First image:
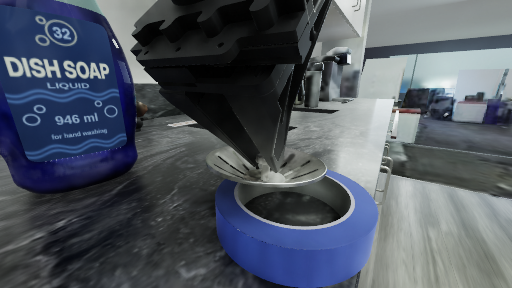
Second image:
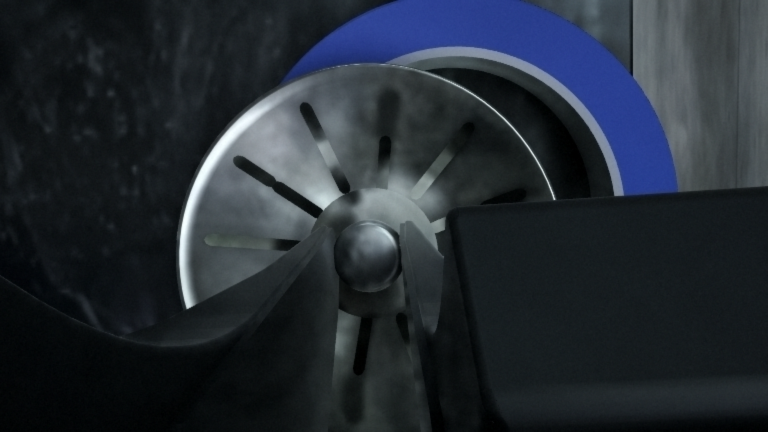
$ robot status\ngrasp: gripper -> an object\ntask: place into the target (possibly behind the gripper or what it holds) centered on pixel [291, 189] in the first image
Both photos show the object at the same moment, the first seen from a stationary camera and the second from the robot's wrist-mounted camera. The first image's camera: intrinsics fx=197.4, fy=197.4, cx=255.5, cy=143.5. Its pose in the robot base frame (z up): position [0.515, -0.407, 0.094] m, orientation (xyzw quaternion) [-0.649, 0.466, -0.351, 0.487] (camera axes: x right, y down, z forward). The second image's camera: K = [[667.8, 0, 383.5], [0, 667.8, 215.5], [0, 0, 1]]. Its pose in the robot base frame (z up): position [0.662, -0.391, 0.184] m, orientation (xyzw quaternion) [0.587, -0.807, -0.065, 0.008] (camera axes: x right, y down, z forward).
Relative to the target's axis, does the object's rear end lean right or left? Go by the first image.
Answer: Right
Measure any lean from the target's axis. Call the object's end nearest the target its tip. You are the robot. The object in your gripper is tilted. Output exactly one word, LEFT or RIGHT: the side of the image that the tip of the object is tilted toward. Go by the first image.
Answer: LEFT
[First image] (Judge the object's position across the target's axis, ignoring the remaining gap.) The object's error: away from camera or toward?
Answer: Away from the camera.
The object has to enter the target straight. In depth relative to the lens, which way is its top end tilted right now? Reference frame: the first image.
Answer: Away from the lens
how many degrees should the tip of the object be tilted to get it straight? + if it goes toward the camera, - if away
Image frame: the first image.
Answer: -3°
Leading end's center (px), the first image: (264, 179)
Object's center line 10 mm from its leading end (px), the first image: (265, 166)
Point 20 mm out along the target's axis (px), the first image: (293, 163)
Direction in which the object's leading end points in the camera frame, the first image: [-0.06, 0.97, 0.24]
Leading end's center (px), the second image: (372, 251)
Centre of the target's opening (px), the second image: (452, 220)
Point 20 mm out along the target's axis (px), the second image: (456, 231)
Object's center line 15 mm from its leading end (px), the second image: (368, 258)
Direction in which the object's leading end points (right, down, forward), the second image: [0.03, -0.05, 1.00]
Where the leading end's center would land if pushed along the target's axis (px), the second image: (374, 248)
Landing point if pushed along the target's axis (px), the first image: (263, 185)
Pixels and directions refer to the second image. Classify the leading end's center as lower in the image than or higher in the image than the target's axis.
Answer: Lower
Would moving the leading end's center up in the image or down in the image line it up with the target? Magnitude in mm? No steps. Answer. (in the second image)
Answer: Up, 7.1 mm
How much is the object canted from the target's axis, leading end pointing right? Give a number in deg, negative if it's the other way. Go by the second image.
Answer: -2
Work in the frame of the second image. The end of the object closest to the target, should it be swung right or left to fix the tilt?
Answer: It should be swung right.
